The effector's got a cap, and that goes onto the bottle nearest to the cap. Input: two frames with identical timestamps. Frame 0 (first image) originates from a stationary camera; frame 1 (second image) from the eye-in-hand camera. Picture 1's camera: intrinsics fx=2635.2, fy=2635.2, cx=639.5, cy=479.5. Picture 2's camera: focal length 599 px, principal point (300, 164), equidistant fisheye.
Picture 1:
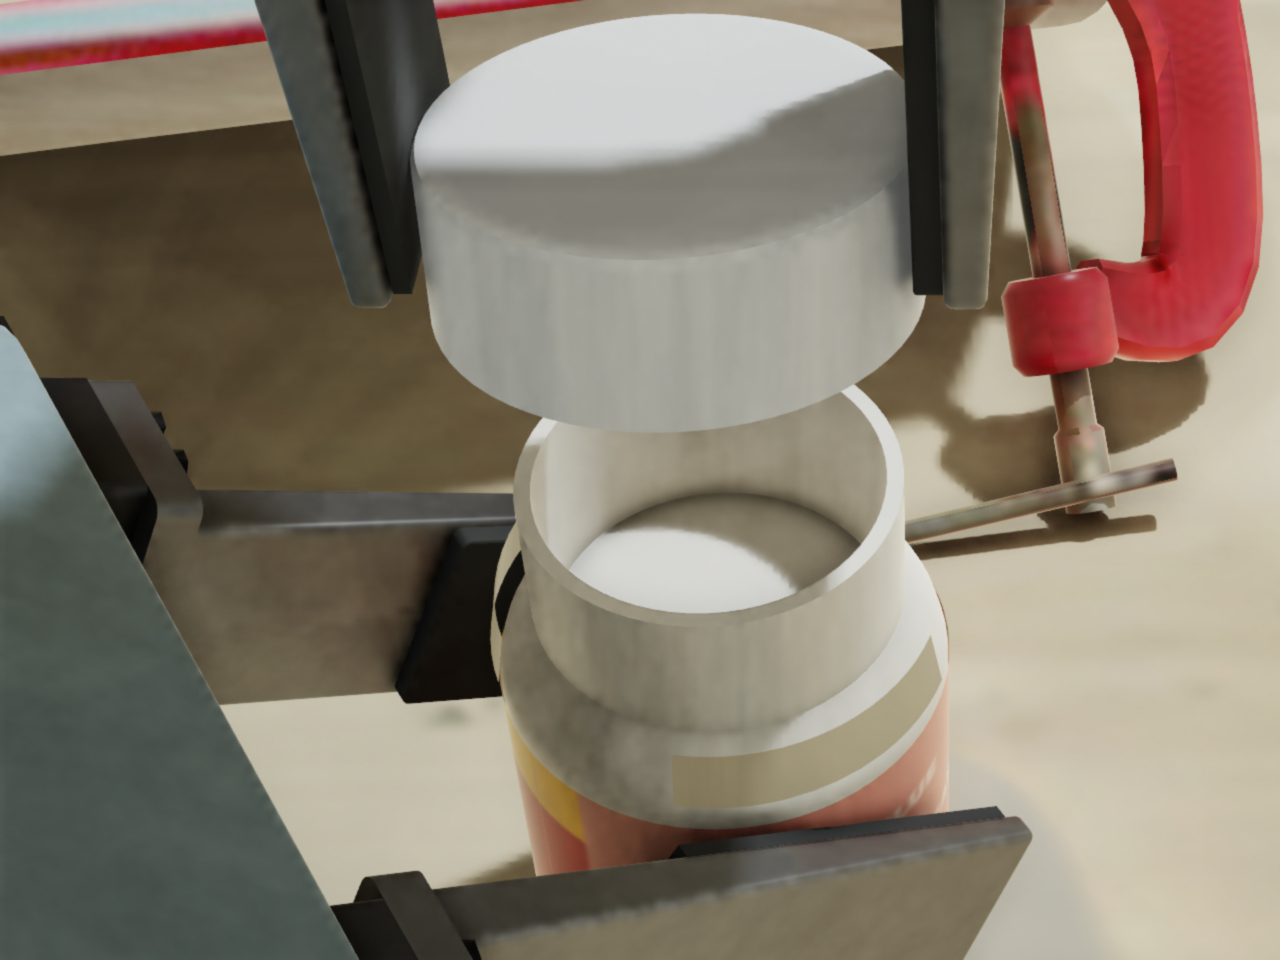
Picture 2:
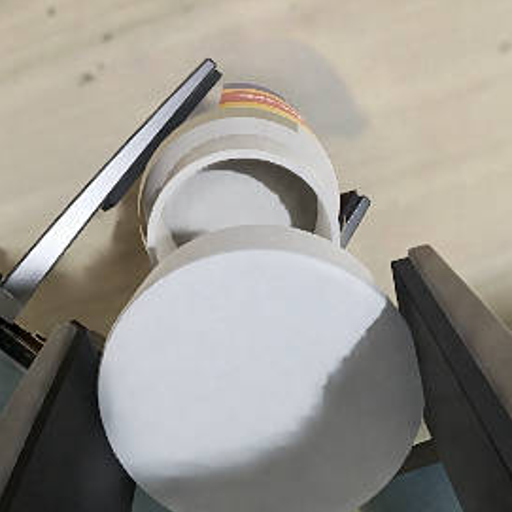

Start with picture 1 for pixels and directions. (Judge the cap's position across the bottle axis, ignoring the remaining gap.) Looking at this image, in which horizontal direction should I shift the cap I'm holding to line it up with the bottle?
To the right.
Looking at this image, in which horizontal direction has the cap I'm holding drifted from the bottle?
To the left.
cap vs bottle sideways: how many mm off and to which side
1 mm, left
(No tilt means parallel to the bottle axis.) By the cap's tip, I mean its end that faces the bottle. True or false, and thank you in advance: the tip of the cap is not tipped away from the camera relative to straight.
True
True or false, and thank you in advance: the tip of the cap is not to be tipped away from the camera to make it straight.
False
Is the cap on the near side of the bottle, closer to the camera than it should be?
Yes
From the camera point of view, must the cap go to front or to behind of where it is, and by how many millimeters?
To behind, 9 mm
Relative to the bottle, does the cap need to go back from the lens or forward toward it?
Back from the lens, 9 mm.
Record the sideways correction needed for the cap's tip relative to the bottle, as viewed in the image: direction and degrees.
Right, 2°
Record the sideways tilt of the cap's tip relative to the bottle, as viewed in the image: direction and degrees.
Left, 2°
